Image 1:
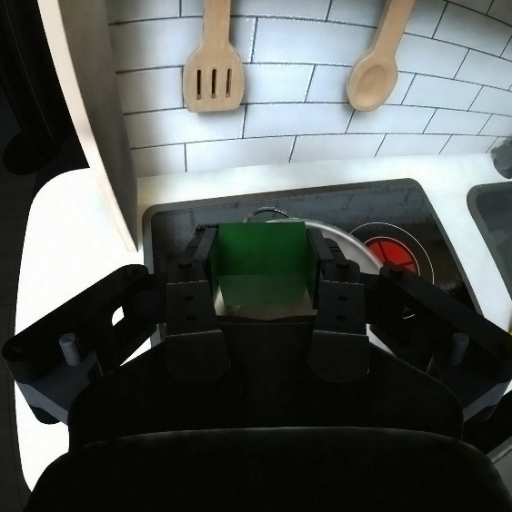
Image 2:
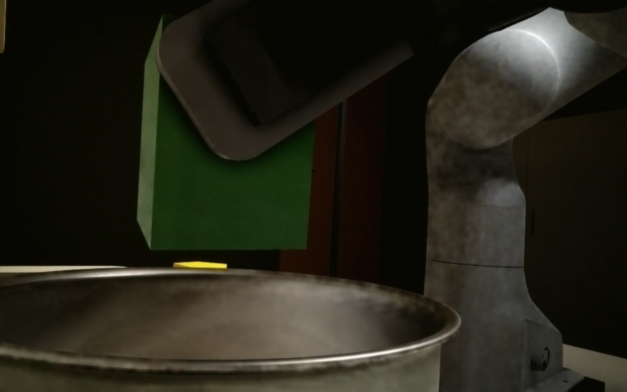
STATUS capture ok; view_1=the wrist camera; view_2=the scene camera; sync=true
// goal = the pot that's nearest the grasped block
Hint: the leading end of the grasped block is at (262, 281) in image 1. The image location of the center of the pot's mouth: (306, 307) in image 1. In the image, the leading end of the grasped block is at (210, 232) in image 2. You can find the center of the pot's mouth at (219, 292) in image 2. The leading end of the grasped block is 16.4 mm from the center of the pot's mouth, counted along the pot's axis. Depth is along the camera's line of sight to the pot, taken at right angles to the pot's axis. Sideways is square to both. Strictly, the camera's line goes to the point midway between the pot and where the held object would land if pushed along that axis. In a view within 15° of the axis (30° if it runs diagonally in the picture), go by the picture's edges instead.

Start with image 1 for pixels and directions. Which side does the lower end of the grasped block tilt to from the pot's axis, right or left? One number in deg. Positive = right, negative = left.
6
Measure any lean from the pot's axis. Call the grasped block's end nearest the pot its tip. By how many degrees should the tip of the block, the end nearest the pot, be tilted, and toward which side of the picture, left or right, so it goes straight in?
6° to the left
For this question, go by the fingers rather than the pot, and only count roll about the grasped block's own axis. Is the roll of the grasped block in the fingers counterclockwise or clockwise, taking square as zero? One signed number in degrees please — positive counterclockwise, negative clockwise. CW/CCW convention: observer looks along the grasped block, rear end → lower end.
2
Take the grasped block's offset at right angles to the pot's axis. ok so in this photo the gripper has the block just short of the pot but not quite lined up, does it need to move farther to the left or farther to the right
farther to the right
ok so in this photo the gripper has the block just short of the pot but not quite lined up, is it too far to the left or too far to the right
too far to the left
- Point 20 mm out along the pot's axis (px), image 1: (316, 295)
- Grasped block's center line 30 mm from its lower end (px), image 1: (263, 253)
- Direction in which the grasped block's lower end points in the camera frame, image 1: [0.00, 0.60, 0.80]
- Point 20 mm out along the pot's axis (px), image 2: (224, 216)
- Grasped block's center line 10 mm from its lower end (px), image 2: (213, 183)
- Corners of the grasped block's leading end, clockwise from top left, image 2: (136, 219), (246, 222), (306, 249), (150, 250)
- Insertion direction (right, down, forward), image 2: [-0.06, 1.00, -0.06]
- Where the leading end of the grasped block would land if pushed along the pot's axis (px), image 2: (204, 314)
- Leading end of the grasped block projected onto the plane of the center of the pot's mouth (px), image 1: (258, 292)
